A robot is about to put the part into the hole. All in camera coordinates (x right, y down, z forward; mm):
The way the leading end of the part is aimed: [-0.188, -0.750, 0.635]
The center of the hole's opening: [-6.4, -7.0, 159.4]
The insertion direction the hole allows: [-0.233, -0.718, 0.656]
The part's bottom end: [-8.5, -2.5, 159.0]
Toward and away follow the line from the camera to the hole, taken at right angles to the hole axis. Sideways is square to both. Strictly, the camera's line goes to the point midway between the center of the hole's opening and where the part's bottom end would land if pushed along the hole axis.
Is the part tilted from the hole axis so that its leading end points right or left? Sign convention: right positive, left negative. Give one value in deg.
3

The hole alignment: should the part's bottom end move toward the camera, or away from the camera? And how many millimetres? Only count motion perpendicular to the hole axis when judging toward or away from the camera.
toward, 2 mm

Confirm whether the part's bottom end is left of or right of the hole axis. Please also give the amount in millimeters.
left, 3 mm

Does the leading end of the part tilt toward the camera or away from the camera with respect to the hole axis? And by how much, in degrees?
toward, 2 deg
